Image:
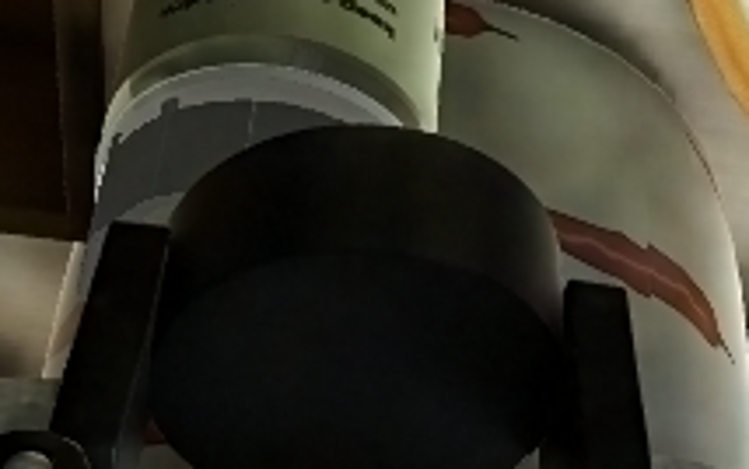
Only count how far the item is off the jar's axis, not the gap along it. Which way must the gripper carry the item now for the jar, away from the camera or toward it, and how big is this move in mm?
Away from the camera, 12 mm.
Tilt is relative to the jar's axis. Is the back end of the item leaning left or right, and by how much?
Right, 3°
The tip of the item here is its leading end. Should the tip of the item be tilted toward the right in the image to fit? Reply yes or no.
yes
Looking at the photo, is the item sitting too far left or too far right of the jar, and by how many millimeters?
Too far right, 13 mm
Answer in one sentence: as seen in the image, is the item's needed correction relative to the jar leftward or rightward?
Its needed correction is leftward.
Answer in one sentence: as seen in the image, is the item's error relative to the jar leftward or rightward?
Its error is rightward.
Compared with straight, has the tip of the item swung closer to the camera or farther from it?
farther
